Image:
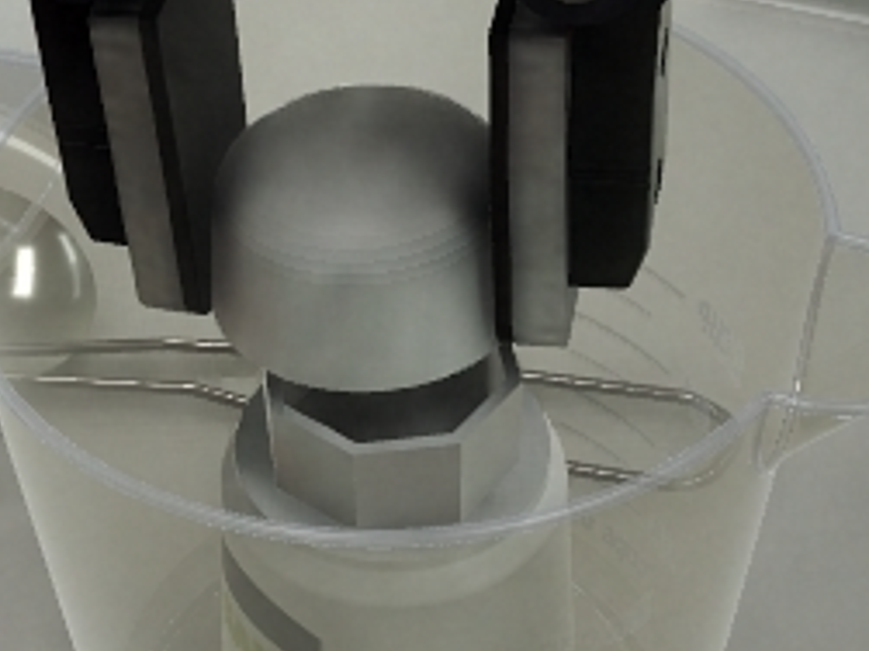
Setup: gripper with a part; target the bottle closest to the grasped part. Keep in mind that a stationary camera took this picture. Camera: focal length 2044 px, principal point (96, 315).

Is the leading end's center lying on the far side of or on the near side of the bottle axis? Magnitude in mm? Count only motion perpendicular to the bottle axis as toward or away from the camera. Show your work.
Leading end at (369, 280), bottle at (388, 359)
Gap along the axis ≈ 4.1 mm
Pushed straight on, it lands at (370, 310)
Its miss has a component of 49.9 px to the far side
Scale that way ≈ 6.87 px/mm
Offset = 49.9 / 6.87 = 7.3 mm
Answer: far side, 7.3 mm
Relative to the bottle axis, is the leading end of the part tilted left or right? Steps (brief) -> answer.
Leading end at (369, 280)
10 mm back along its center line: (363, 203)
If it were straight, that would be at (367, 204)
The difference has a component of 3.5 px left
At about 10.37 px/mm, that's 3.5 / 10.37 = 0.3 mm
Its back end leans asin(0.3 / 10) = 2° that way, so its leading end points right
Answer: right
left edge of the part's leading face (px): (210, 290)
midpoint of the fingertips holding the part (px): (373, 269)
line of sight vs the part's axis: 49°
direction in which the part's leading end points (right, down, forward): [0.15, 0.75, 0.65]
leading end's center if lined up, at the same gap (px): (387, 330)
